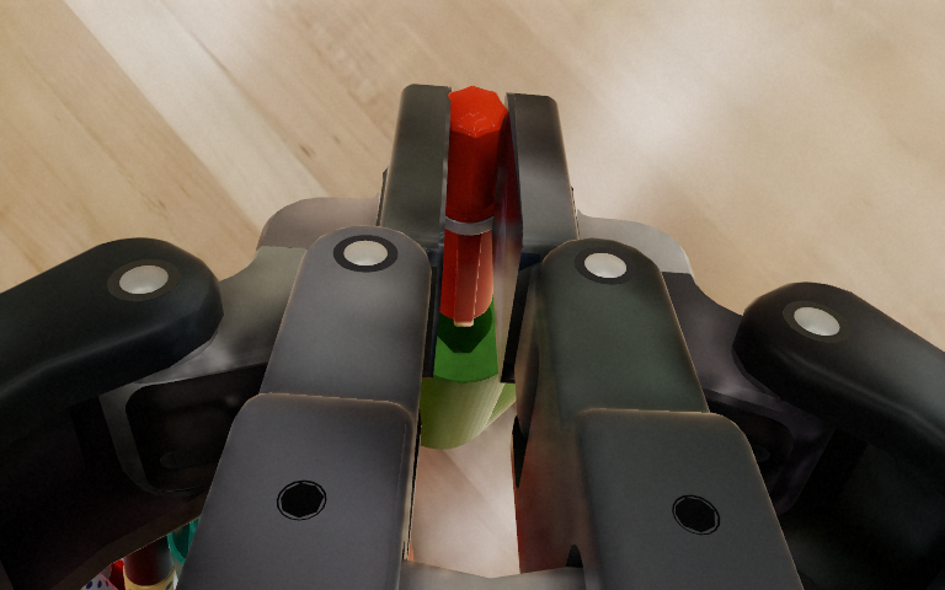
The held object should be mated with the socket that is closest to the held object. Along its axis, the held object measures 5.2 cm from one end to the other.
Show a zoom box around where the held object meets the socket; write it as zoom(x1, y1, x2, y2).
zoom(320, 150, 620, 450)
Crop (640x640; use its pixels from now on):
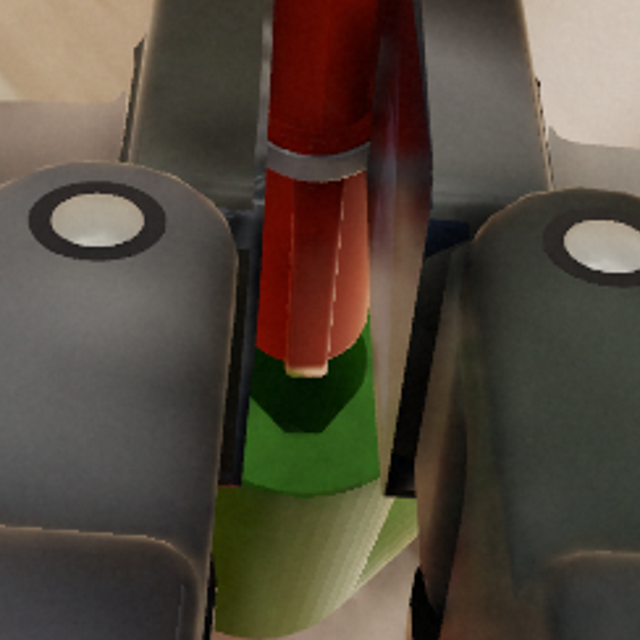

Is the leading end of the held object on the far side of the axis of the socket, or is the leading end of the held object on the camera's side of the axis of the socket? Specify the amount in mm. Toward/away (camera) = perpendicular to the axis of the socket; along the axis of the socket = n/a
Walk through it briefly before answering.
Leading end at (303, 314), socket at (299, 362)
Gap along the axis ≈ 18.5 mm
Pushed straight in, it lands at (281, 402)
Its miss has a component of 42.6 px towards the camera
Scale that way ≈ 9.24 px/mm
Offset = 42.6 / 9.24 = 4.6 mm
Answer: 4.6 mm to the camera's side

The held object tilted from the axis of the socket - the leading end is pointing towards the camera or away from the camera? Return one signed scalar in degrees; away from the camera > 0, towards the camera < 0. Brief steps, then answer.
Leading end at (303, 314)
30 mm back along its center line: (316, 124)
If it were straight, that would be at (350, 125)
The difference has a component of 7.1 px towards the camera
At about 11.52 px/mm, that's 7.1 / 11.52 = 0.6 mm
Its tail end leans asin(0.6 / 30) = 1° that way, so its leading end points away from the camera
Answer: +1

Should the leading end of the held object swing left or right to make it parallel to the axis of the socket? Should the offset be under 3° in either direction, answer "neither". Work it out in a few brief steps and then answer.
Leading end at (303, 314)
30 mm back along its center line: (316, 124)
If it were straight, that would be at (350, 125)
The difference has a component of 33.8 px left
At about 13.9 px/mm, that's 33.8 / 13.9 = 2.4 mm
Its tail end leans asin(2.4 / 30) = 5° that way, so its leading end points right
Answer: Left

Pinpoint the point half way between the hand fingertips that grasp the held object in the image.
(331, 17)

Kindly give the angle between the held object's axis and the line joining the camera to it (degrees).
27

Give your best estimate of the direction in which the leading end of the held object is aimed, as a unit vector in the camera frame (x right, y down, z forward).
[-0.04, 0.46, 0.89]
